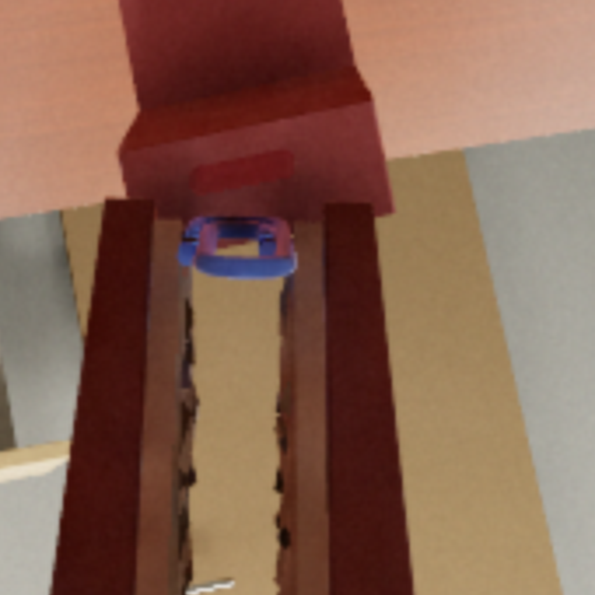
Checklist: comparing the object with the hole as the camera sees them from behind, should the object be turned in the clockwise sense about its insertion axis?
No
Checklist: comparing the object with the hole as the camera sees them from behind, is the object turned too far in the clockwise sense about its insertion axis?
Yes
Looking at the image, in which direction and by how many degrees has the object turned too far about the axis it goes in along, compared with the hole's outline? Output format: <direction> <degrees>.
clockwise 13
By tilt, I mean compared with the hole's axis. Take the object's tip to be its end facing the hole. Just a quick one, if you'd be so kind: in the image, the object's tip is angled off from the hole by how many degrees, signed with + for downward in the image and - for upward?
+6°
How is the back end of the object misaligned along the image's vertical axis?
Tilted up
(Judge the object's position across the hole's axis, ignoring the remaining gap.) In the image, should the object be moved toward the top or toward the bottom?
Top
